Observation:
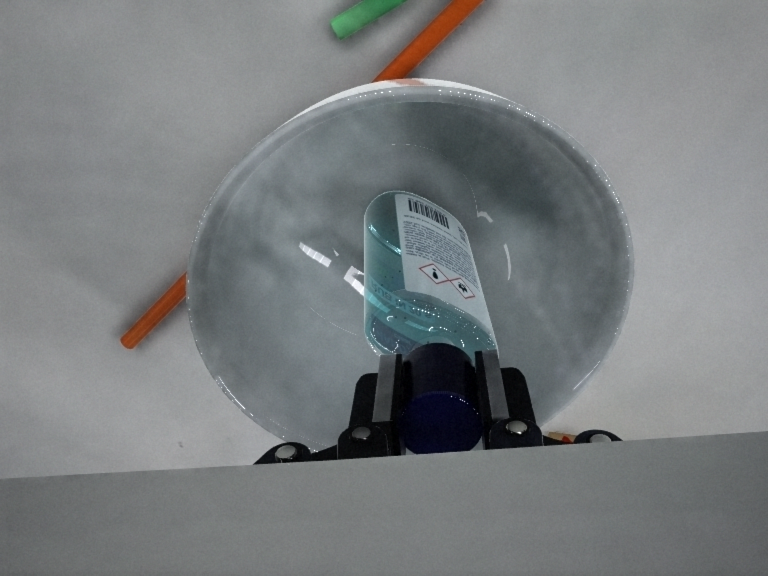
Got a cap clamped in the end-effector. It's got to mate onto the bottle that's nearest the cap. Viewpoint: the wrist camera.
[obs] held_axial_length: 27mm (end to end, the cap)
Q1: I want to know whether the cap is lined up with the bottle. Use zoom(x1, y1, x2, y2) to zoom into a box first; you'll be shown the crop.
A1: zoom(370, 300, 550, 480)
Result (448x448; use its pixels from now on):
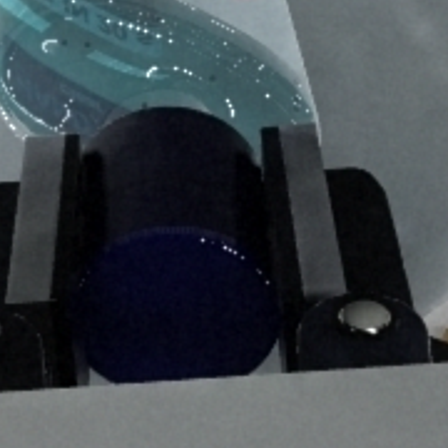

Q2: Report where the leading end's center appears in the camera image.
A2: (167, 184)

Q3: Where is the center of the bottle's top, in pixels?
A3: (160, 135)

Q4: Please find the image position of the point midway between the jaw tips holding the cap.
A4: (169, 201)

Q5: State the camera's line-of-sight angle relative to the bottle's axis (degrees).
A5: 39.5

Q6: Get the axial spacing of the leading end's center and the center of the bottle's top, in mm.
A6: 11.9

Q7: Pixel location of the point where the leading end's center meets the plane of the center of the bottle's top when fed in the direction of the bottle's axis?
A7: (158, 125)

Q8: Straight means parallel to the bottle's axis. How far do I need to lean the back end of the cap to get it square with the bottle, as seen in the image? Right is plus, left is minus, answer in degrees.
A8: 3.3°

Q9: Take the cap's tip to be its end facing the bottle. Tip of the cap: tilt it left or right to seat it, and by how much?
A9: Left by 3.3°

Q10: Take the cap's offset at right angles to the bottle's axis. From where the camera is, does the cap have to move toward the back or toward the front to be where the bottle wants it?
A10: back

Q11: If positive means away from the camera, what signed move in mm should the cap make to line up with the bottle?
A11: +1.8 mm

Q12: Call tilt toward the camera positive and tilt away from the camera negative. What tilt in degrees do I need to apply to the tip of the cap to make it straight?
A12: +6.0°

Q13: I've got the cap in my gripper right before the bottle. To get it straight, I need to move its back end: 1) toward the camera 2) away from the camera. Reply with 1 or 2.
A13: 2
